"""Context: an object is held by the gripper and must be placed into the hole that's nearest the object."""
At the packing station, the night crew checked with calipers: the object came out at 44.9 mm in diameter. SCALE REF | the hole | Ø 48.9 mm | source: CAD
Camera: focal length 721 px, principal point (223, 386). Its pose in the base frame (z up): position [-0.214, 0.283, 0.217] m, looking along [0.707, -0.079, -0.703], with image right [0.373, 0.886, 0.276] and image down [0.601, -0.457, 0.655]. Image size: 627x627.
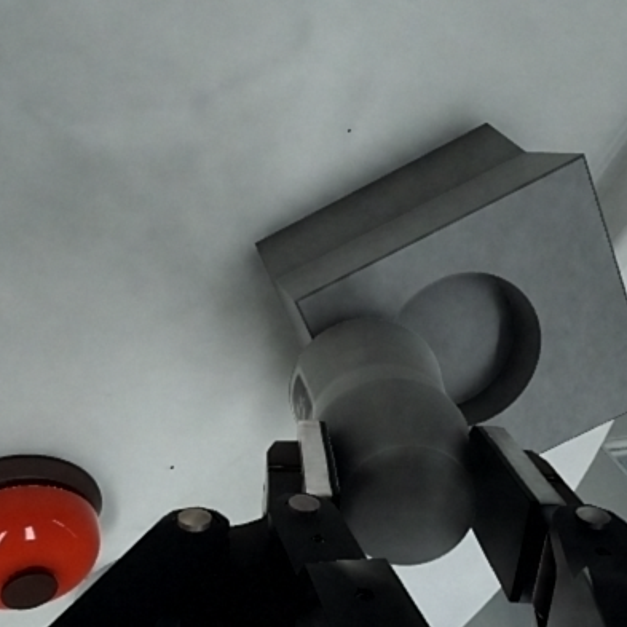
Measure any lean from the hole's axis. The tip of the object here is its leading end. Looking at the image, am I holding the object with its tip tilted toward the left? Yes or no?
No

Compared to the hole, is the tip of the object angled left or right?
Right.

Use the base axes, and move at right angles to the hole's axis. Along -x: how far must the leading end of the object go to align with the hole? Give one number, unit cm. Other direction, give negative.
-0.49

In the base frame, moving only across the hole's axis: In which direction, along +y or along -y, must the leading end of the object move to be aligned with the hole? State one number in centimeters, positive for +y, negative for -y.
3.17

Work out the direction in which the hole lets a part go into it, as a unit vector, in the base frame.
[0.45, 0.00, -0.90]

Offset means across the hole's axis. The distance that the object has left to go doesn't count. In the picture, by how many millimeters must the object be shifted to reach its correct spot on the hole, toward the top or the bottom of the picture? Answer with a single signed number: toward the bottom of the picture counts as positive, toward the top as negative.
-9.7 mm

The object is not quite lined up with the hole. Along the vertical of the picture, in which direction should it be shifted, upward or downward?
Upward

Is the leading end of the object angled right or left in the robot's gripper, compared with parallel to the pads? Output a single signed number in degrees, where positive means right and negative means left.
0

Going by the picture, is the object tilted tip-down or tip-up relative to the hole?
tip-up

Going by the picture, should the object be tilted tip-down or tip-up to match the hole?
tip-down
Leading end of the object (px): (364, 391)
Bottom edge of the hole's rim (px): (454, 428)
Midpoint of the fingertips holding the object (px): (392, 464)
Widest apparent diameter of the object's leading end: 154 px
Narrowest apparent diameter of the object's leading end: 139 px
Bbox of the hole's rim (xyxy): [383, 272, 541, 428]
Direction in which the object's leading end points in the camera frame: [0.05, -0.35, 0.93]
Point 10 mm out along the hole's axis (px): (476, 362)
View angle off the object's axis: 23°
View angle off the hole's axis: 28°
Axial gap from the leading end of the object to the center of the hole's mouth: 0.47 cm
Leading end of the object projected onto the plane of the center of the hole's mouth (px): (360, 386)
